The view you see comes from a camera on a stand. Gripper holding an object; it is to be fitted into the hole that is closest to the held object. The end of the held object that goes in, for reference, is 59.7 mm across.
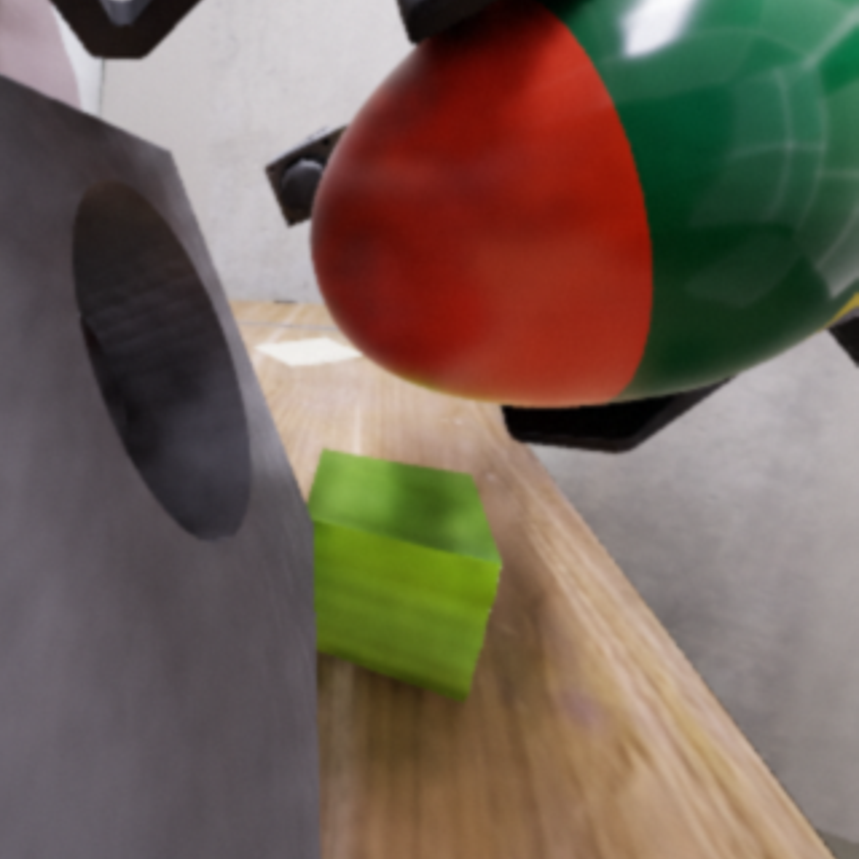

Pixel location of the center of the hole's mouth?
x=186, y=355
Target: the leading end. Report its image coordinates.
x=318, y=288
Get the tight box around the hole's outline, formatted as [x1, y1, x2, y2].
[73, 180, 250, 542]
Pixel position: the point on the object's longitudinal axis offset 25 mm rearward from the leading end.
x=480, y=229
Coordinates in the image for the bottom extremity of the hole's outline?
x=244, y=521
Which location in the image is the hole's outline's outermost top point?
x=126, y=183
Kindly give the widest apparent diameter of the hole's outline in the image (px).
382
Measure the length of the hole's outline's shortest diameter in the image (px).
135
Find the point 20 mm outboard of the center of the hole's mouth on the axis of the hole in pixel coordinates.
x=296, y=317
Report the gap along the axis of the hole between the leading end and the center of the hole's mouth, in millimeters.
24
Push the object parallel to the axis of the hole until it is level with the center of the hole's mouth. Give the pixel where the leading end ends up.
x=193, y=333
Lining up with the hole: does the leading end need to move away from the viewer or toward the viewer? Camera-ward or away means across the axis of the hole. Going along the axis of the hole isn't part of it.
toward
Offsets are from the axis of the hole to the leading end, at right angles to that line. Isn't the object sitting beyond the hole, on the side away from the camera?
Yes
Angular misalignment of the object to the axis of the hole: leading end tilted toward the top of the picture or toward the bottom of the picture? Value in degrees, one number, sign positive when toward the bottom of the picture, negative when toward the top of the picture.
0
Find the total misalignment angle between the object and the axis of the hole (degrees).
0
